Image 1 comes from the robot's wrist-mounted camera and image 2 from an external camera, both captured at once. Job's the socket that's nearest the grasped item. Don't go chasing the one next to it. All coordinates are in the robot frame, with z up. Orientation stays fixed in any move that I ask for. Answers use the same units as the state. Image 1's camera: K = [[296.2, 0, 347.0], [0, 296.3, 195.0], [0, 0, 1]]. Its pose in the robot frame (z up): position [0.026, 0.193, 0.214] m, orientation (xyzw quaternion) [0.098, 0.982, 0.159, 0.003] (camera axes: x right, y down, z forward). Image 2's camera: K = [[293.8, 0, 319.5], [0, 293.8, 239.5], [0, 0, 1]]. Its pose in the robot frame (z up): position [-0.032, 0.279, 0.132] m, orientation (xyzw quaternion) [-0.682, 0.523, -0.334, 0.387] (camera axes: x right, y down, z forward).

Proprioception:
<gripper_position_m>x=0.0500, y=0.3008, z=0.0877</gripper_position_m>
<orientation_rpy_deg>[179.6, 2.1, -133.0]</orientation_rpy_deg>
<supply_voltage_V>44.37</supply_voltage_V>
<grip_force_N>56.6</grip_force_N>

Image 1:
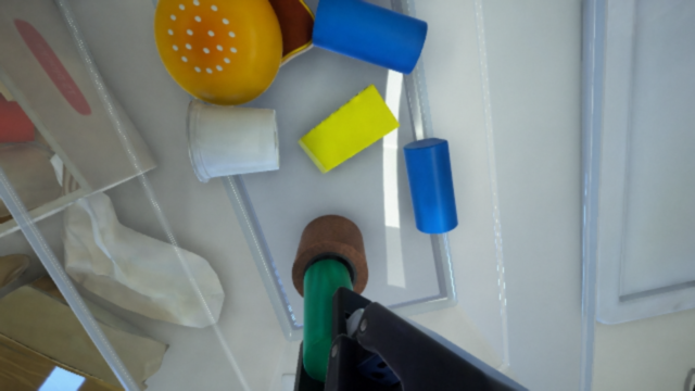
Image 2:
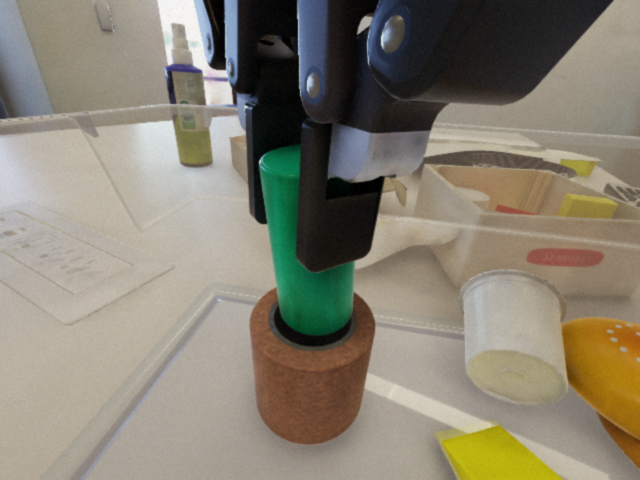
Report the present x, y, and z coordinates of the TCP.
x=0.0500, y=0.3008, z=0.0877
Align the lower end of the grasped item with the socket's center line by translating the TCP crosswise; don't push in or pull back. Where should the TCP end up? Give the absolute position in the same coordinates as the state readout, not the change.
x=0.0481, y=0.3014, z=0.0877
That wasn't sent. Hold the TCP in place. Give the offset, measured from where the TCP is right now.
x=0.0000, y=0.0000, z=0.0000
